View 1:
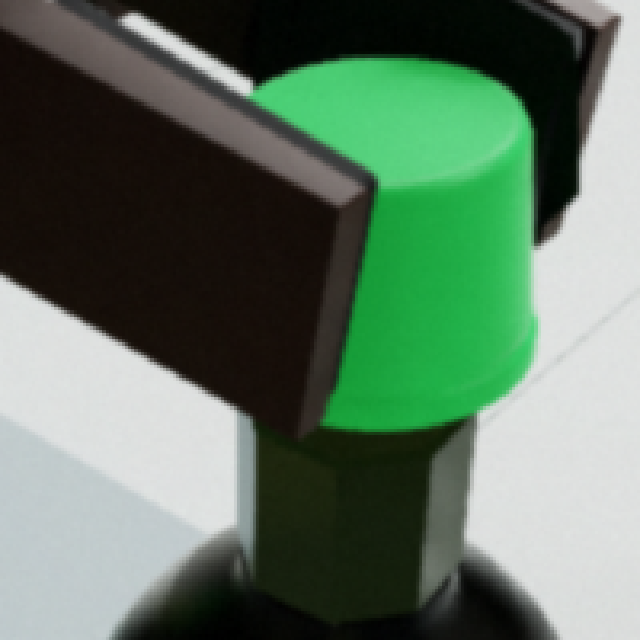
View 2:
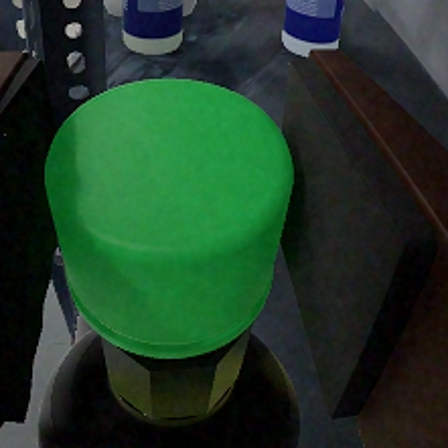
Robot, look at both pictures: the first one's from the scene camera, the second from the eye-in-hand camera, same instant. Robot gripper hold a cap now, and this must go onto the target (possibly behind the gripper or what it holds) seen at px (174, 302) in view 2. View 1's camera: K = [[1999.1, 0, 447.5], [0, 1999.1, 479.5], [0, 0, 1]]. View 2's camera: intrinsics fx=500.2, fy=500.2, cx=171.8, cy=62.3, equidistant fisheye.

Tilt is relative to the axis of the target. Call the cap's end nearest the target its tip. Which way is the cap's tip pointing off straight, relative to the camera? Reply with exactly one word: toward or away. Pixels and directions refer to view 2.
away
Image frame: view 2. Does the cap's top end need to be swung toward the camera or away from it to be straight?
The top end needs to be swung away from the camera.
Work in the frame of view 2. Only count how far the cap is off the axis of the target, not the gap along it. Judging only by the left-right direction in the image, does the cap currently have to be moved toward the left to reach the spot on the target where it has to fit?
No
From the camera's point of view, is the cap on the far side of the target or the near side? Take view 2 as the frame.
The far side
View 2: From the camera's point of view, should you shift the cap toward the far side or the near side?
The near side
